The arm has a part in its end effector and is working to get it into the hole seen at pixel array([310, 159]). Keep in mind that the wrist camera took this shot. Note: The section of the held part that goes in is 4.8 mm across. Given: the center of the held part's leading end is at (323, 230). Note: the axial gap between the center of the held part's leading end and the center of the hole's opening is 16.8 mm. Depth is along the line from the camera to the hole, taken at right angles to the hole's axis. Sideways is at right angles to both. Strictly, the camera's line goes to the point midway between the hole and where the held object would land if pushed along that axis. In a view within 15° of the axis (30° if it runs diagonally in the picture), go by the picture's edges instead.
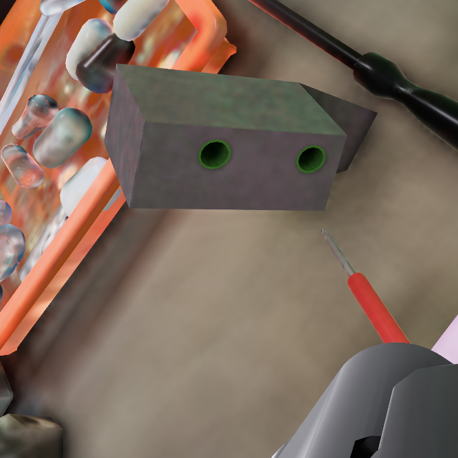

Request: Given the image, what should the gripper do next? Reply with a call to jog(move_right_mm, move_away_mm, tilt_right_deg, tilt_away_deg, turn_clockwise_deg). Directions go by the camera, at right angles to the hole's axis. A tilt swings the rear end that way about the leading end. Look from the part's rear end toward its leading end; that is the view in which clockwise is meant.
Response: jog(8.9, -8.3, 2, 2, 0)

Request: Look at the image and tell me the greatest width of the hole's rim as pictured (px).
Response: 26 px

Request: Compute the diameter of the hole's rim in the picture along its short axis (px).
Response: 21 px

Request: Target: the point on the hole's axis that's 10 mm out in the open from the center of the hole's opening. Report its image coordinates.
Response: (325, 177)

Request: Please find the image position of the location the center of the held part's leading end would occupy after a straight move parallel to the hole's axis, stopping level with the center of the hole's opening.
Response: (299, 197)

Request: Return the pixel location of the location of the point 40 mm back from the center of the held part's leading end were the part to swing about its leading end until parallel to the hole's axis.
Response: (393, 327)
